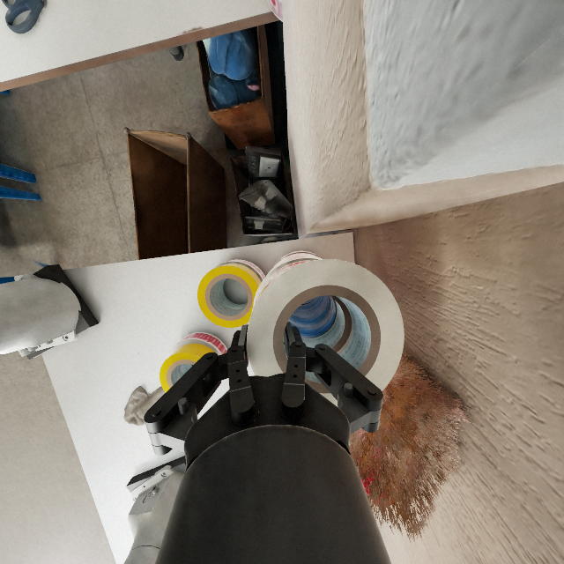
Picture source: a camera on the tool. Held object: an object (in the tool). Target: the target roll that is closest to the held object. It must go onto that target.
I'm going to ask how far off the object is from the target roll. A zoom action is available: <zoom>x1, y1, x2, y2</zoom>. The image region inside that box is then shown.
<zoom>170, 230, 410, 470</zoom>
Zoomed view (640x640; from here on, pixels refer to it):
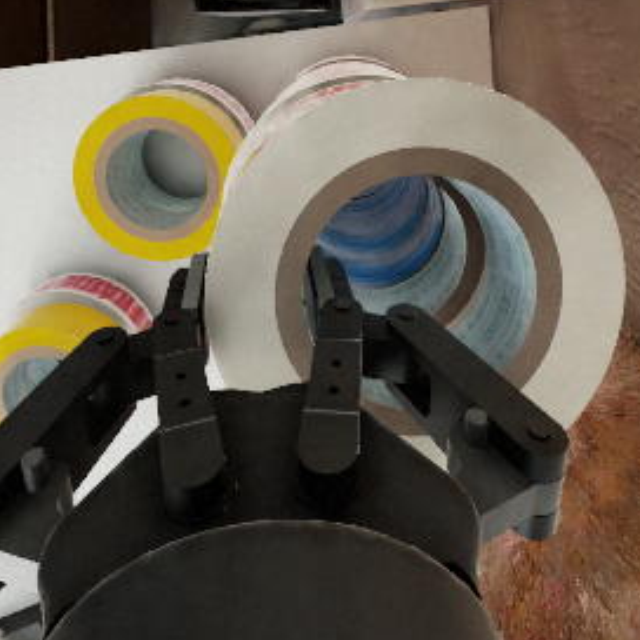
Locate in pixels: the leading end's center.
(391, 260)
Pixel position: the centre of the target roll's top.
(374, 249)
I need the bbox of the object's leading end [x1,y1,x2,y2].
[214, 83, 561, 431]
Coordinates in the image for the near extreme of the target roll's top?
(335, 94)
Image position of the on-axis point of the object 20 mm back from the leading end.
(404, 275)
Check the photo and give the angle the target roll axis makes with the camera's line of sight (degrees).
22°
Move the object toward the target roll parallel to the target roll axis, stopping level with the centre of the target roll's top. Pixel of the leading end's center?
(386, 241)
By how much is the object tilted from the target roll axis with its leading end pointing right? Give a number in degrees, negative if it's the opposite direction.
-9
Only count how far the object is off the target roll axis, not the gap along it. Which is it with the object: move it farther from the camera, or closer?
Move it farther from the camera, 2.5 mm.
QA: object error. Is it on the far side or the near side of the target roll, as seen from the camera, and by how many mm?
Near side, 2.5 mm
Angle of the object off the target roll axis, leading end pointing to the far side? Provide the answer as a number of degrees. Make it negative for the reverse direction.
6
